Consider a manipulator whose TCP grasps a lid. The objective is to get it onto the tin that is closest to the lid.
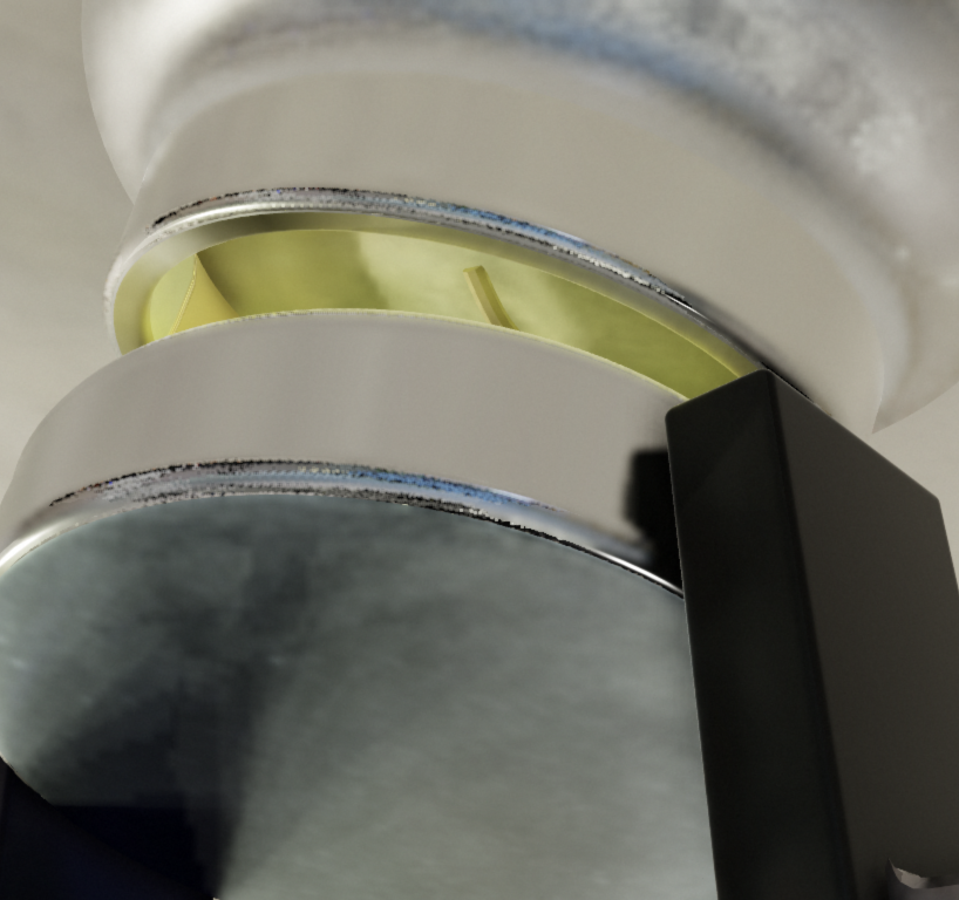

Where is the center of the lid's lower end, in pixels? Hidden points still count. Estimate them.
(424, 616)
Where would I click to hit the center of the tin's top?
(462, 442)
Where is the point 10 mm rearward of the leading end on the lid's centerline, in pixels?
(400, 731)
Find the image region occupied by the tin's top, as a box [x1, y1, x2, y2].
[97, 199, 852, 605]
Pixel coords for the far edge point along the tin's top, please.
(424, 568)
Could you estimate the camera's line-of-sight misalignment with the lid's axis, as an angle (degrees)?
56
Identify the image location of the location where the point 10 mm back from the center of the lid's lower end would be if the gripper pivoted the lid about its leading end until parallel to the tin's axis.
(385, 742)
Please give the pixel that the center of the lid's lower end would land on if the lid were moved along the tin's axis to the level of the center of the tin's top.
(469, 470)
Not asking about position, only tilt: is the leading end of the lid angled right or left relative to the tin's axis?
Left
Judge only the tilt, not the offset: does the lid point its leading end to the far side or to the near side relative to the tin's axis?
Far side
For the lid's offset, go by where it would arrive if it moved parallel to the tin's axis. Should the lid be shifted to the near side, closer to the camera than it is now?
Yes
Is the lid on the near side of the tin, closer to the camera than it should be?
No
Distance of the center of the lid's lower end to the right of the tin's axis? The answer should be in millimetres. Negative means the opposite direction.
1.2
